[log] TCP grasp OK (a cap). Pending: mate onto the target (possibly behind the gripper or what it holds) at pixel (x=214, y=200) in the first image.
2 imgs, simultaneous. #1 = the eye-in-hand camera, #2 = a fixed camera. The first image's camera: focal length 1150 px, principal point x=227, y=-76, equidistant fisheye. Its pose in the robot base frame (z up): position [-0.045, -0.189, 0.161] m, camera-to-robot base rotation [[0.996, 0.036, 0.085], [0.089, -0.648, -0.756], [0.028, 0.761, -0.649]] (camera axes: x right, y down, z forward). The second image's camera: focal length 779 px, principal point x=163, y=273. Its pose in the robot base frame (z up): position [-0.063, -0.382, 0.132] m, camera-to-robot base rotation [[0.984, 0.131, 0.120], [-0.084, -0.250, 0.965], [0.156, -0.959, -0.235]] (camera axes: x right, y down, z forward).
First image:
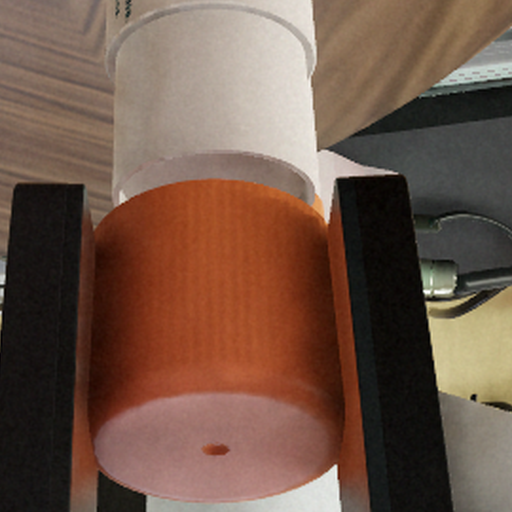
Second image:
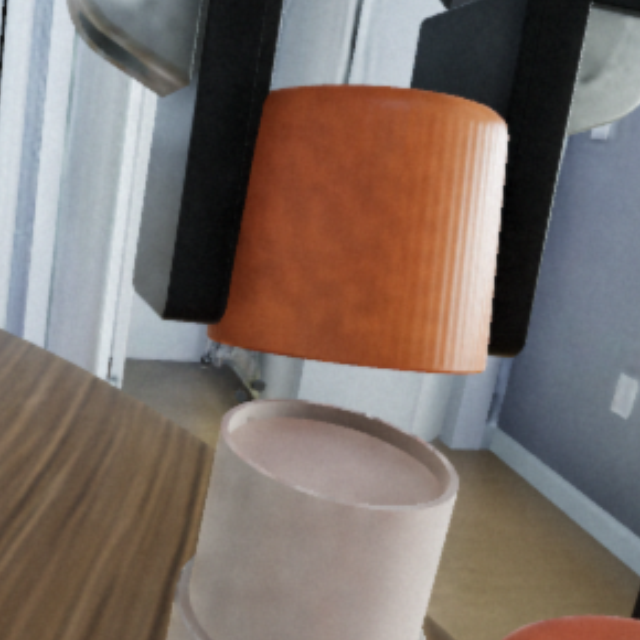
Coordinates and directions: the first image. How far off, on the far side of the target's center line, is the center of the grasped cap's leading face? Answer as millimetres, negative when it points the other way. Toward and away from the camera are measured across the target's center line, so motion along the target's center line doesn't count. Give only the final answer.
-3.3

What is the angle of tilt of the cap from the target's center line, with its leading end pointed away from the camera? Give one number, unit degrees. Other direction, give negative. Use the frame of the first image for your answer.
+13.8

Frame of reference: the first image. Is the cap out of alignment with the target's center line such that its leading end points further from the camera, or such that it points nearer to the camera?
Further

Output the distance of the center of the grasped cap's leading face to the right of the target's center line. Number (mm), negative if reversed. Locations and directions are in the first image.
-0.3
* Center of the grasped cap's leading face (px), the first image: x=212, y=258
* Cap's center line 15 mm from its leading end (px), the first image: x=214, y=371
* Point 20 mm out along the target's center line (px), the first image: x=218, y=360
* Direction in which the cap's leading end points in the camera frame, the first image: [-0.02, -0.58, 0.81]
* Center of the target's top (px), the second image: x=337, y=446
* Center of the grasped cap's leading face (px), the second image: x=340, y=351
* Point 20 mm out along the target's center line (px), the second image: x=380, y=256
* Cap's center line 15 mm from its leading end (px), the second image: x=355, y=206
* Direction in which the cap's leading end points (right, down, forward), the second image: [-0.11, 0.99, 0.00]
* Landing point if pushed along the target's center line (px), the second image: x=322, y=431
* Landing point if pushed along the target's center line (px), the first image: x=211, y=187
